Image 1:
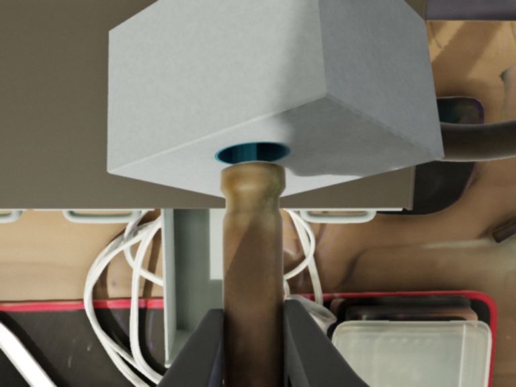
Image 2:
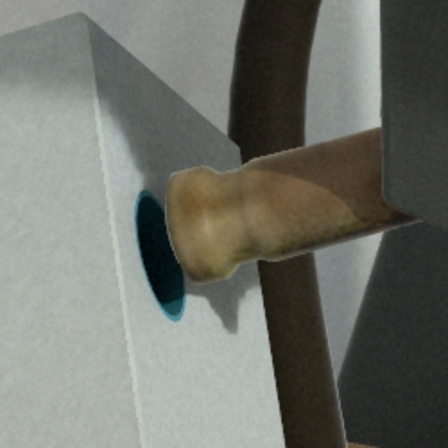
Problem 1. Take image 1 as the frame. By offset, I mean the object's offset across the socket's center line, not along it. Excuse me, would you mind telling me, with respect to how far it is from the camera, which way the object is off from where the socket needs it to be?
Too near the camera
